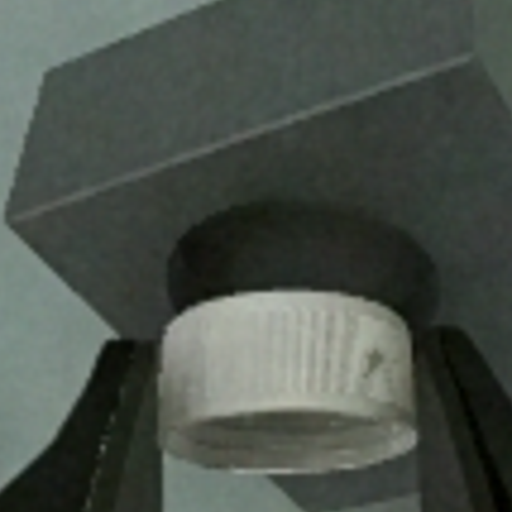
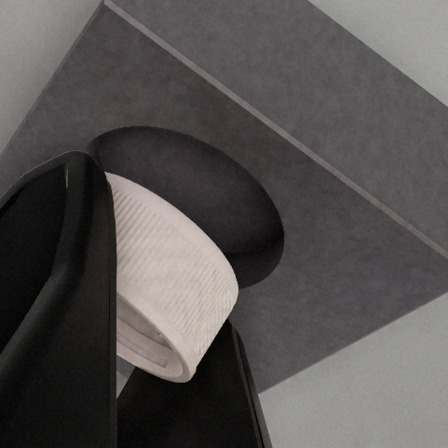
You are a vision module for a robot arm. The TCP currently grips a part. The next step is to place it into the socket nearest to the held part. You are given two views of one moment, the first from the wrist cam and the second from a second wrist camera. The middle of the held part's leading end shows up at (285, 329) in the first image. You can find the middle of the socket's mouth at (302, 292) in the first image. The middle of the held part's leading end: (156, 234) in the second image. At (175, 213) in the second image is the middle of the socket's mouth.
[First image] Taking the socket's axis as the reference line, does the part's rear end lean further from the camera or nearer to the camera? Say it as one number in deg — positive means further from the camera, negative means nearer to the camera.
18

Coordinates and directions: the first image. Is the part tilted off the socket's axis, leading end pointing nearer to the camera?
Yes

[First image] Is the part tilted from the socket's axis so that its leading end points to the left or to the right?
Left

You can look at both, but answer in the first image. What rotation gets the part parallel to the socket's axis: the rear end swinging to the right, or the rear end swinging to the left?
Left
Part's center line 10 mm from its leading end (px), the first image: (287, 410)
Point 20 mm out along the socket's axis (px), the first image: (290, 430)
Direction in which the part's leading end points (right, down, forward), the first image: [-0.02, -0.92, 0.40]
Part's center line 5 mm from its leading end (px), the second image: (136, 262)
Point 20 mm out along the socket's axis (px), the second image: (119, 318)
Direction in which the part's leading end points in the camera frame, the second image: [0.56, -0.69, 0.46]
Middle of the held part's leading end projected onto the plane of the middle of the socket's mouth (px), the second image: (171, 206)
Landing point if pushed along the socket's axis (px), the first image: (289, 290)

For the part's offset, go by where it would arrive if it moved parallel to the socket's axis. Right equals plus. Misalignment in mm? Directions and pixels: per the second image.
-1.0 mm
